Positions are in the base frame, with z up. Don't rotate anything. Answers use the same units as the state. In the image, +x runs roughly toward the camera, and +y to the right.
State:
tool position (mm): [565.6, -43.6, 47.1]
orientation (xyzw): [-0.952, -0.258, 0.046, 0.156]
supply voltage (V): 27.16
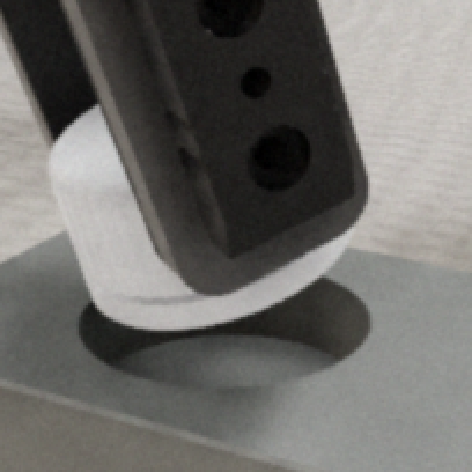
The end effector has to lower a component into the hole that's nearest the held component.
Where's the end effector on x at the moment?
565.6
